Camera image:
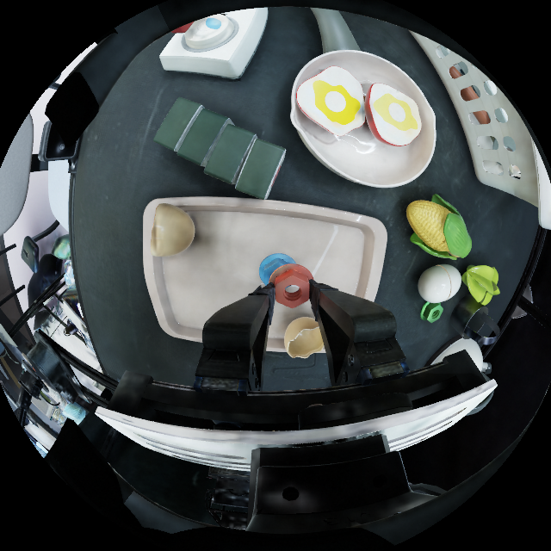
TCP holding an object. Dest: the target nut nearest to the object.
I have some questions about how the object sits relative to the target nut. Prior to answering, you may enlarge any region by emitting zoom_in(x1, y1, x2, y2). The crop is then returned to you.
zoom_in(240, 230, 350, 340)
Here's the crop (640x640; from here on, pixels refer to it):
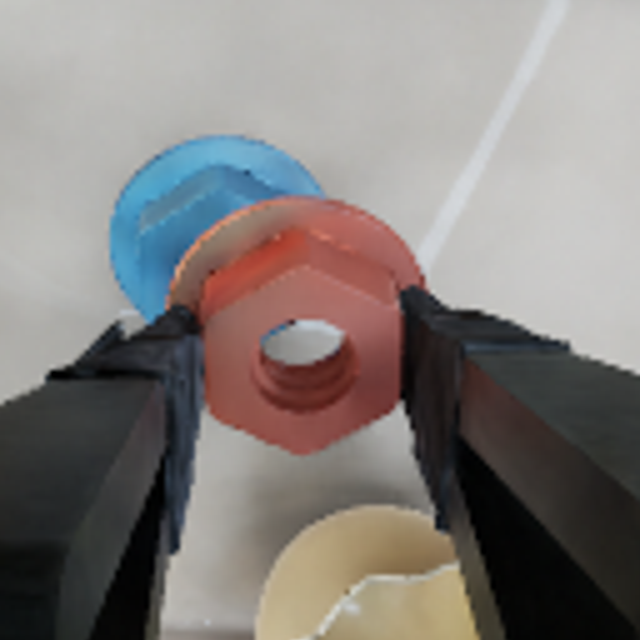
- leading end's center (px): (297, 315)
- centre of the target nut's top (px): (223, 278)
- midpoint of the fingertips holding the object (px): (298, 327)
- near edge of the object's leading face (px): (289, 193)
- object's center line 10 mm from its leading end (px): (302, 354)
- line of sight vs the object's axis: 29 degrees
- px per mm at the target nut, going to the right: 7.1
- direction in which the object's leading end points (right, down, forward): [0.02, -0.44, 0.90]
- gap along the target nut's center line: 1.5 cm
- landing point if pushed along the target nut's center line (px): (290, 267)
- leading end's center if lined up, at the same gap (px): (224, 326)
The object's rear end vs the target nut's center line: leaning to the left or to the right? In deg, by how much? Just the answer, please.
1 degree left
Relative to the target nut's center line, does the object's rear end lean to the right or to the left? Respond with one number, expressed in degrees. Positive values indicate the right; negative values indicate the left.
-1
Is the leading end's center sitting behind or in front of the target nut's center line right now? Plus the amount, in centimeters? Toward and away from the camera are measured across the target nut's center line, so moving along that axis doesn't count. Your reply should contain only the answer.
0.1 cm in front
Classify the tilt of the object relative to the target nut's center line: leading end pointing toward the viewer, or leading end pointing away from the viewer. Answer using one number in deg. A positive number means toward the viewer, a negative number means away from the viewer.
2
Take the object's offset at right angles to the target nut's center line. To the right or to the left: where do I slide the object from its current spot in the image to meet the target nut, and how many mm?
To the left, 10 mm
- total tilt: 2 degrees
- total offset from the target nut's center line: 1.0 cm
